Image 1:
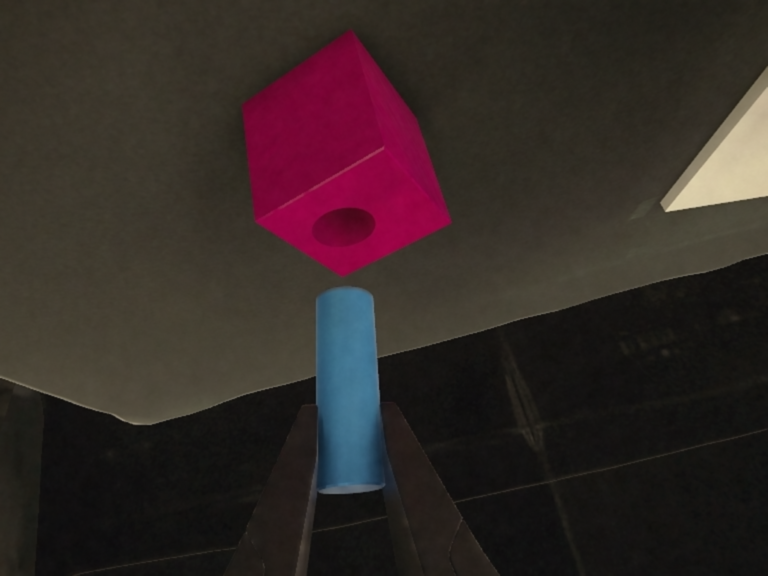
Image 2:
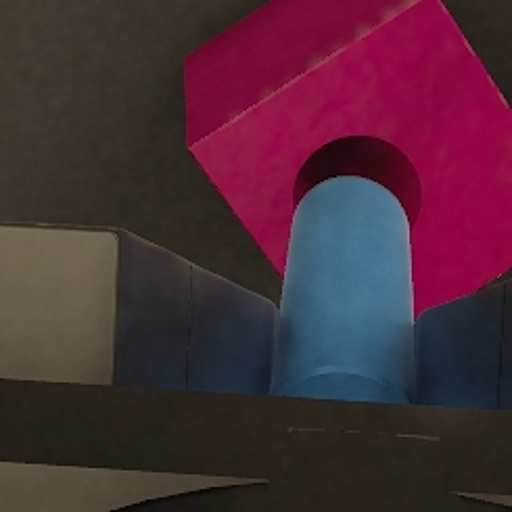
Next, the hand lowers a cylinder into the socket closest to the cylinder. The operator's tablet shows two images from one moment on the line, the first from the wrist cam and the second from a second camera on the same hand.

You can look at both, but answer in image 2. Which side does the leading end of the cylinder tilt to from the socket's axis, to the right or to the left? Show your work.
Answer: Leading end at (350, 229)
30 mm back along its center line: (347, 337)
If it were straight, that would be at (382, 330)
The difference has a component of 36.0 px to the left
At about 8.55 px/mm, that's 36.0 / 8.55 = 4.2 mm
Its rear end leans asin(4.2 / 30) = 8° that way, so its leading end points to the right
So: Right
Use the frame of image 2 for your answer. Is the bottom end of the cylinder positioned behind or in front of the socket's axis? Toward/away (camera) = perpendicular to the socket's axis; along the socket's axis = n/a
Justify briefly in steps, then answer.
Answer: Image 2: leading end at (350, 229), socket at (357, 197)
Image 1: leading end at (344, 297), socket at (344, 228)
Let g be the gap along the axis, d the offset away from image 2's camera, and s the offset to the right in image 2
s ≈ -2.4 mm
In image 2 it looks 3.8 mm out along the axis: 0.39 g + 0.92 d + 0.01 s = 3.8
In image 1 it looks 19.0 mm out along the axis: 0.81 g + 0.57 d - 0.11 s = 19.0
Solving: g = 28.8 mm, d = -8.1 mm
So: In front
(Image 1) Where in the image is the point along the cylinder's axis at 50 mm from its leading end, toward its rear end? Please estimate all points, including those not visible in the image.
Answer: (351, 485)
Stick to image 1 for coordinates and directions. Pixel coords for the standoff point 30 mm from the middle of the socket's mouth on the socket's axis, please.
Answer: (361, 310)
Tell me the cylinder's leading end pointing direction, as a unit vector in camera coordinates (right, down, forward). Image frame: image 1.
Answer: [-0.07, -0.88, 0.47]
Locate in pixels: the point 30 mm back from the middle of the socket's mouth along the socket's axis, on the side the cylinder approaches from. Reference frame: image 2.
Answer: (385, 278)
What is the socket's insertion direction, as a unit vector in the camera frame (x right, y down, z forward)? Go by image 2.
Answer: [-0.09, -0.25, 0.97]
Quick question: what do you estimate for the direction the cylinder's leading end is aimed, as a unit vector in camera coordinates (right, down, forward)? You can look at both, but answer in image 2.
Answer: [0.05, -0.28, 0.96]
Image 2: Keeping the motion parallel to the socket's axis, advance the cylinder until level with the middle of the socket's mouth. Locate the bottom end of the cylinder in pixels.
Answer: (328, 156)
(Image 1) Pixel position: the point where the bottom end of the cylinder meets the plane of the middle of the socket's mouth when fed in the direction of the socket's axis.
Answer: (328, 216)
